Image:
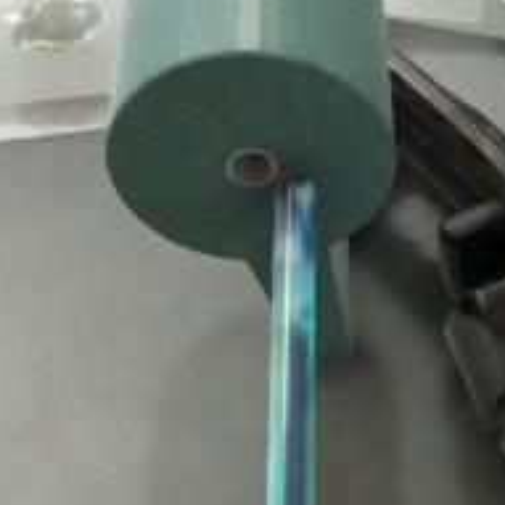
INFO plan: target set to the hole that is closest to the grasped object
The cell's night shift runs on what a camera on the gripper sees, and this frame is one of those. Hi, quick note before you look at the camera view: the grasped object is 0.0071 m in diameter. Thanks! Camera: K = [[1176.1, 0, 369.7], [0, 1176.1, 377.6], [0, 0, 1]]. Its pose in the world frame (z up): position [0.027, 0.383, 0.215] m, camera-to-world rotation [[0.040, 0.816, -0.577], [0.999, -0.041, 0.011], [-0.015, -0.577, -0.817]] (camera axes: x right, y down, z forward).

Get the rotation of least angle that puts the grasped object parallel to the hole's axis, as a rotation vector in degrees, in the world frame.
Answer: [0, -5, 1]

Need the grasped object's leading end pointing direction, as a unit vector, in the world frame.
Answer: [-1.00, 0.02, 0.08]

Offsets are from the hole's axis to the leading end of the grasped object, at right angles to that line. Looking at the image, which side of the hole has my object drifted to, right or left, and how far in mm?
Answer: Right, 7.9 mm

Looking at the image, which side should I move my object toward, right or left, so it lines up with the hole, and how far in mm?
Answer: Left, 7.9 mm

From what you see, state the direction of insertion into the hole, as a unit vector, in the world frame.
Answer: [-1.00, 0.00, 0.00]

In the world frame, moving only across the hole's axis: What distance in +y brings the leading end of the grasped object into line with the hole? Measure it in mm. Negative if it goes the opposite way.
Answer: -7.8

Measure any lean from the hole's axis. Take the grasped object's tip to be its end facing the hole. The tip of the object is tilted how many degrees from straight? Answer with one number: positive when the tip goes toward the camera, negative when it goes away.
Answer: +5°

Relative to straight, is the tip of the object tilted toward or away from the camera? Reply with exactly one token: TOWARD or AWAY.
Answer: TOWARD

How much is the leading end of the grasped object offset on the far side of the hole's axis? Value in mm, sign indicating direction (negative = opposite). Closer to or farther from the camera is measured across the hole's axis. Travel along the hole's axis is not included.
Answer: 0.8

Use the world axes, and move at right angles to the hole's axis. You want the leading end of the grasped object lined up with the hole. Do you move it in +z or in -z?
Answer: +z

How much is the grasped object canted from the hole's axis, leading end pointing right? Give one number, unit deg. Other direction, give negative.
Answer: 1

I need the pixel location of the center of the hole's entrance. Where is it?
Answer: (251, 168)

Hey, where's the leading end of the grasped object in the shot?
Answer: (295, 184)

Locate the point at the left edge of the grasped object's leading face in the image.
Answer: (276, 183)

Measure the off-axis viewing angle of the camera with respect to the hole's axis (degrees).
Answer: 45°

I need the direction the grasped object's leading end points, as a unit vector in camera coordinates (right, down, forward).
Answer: [-0.02, -0.86, 0.51]

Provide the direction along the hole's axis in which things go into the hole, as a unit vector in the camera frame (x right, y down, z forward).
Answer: [-0.04, -0.82, 0.58]

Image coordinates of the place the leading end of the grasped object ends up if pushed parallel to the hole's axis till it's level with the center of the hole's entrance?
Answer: (295, 172)

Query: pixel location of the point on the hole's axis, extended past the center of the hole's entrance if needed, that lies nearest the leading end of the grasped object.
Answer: (251, 180)
